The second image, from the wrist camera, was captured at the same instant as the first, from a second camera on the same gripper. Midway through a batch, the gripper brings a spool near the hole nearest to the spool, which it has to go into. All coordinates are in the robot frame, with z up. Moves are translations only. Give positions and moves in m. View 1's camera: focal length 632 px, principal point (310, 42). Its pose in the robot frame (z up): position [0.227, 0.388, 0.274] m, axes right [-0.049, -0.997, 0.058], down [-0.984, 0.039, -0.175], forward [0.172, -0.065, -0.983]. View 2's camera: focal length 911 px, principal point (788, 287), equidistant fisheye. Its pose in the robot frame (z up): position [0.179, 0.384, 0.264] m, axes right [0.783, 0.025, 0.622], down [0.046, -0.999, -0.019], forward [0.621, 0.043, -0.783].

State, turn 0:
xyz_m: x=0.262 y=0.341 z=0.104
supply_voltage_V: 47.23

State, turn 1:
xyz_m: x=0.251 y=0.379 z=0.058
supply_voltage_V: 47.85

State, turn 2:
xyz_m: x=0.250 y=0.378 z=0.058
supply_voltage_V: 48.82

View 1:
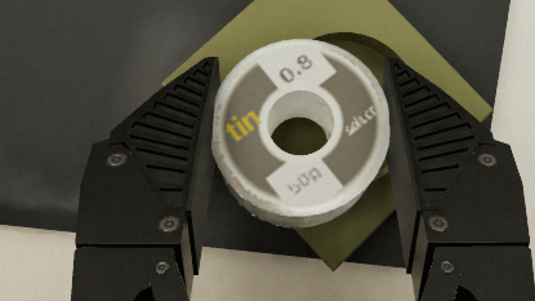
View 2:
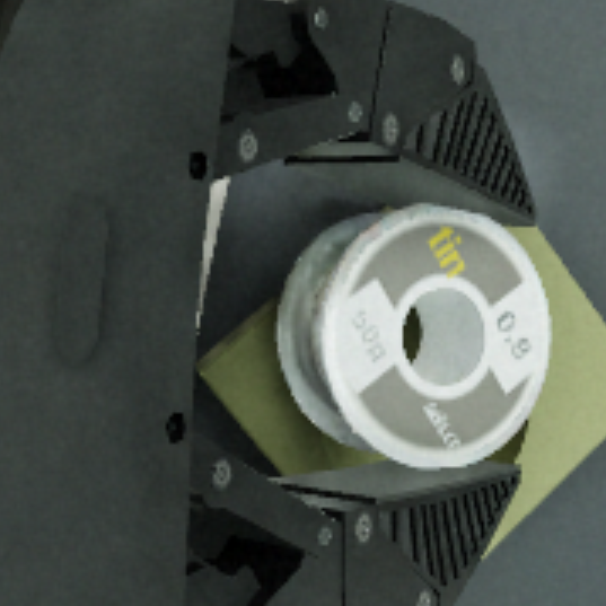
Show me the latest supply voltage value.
48.82 V
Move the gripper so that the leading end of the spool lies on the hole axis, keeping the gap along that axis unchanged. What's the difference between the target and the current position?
x=0.013 y=-0.018 z=0.000
